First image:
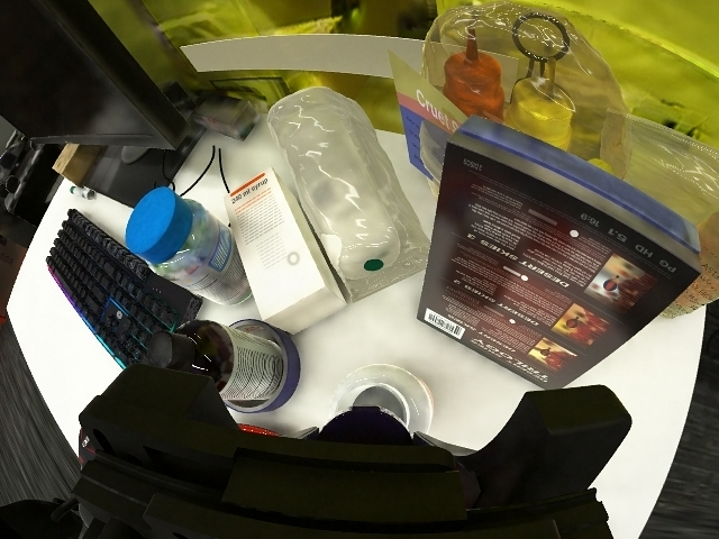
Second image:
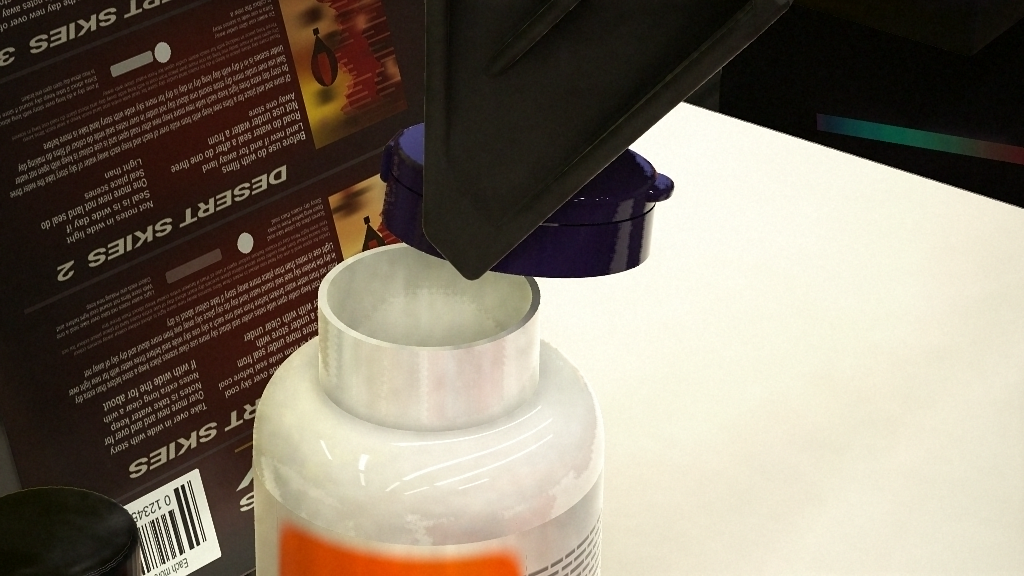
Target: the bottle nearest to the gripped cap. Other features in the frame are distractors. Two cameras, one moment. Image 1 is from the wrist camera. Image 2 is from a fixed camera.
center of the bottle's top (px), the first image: [370, 417]
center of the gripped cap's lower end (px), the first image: [364, 449]
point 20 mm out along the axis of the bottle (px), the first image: [361, 421]
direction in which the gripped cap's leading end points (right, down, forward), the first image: [0.03, 0.27, 0.96]
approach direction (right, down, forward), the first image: [0.23, 0.34, 0.91]
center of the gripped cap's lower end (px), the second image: [516, 233]
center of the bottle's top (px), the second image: [429, 294]
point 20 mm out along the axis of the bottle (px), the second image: [429, 194]
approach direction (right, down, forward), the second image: [-0.02, 0.87, 0.49]
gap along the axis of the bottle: 14 mm
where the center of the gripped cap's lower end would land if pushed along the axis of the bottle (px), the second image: [514, 302]
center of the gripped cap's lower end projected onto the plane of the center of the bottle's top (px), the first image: [370, 445]
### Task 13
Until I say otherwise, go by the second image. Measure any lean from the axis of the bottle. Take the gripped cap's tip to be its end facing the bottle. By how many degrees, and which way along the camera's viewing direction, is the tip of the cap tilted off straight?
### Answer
11° toward the camera
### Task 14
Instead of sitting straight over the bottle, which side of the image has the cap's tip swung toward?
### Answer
Left
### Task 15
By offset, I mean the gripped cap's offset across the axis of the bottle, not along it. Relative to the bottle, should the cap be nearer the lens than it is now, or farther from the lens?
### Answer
Farther
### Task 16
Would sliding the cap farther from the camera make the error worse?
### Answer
No
